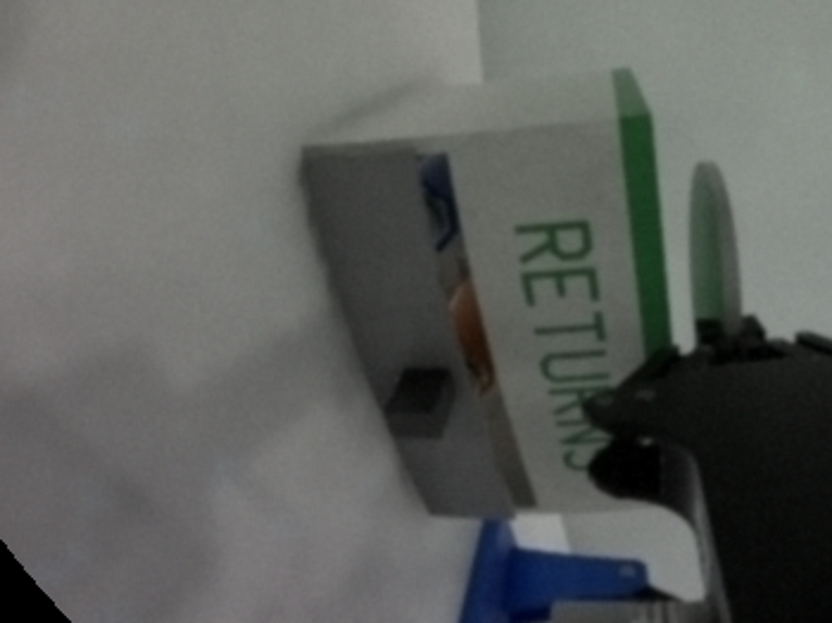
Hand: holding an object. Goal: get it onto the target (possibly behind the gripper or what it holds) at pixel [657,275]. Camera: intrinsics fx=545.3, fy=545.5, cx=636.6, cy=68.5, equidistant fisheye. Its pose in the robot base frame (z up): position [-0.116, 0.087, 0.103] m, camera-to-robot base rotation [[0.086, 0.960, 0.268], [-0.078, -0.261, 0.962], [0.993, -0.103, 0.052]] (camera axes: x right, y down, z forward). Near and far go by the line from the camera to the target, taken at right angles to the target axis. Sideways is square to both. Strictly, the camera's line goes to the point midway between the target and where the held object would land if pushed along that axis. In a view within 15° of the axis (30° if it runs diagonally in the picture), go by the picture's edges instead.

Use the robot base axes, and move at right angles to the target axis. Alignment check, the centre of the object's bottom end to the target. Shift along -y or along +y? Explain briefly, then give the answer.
Move down in the image ≈ -6.7 mm, along [0.79, -0.62, 0.00]
Move farther from the camera ≈ 14.7 mm, along [0.62, 0.79, 0.00]
y: -6.7 × -0.62 + 14.7 × 0.79 = 15.8 mm
Final answer: +y

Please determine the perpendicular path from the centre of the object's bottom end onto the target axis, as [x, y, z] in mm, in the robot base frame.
[3.8, 15.7, 0.0]

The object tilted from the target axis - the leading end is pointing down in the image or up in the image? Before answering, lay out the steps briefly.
Leading end at (703, 285)
10 mm back along its center line: (726, 283)
If it were straight, that would be at (726, 281)
The difference has a component of 1.7 px down in the image
At about 2.33 px/mm, that's 1.7 / 2.33 = 0.7 mm
Its back end leans asin(0.7 / 10) = 4° that way, so its leading end points up in the image
Final answer: Up

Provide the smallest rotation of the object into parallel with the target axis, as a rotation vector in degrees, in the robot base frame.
[-3, -3, 0]

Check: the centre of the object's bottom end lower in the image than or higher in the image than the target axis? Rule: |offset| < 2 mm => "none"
Lower

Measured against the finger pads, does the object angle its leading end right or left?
Left
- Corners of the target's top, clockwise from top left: (630, 66), (652, 113), (687, 504), (659, 349)
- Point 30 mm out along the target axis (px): (723, 266)
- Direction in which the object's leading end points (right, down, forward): [-1.00, 0.04, -0.02]
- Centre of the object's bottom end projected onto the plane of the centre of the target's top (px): (660, 290)
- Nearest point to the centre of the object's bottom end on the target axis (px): (696, 270)
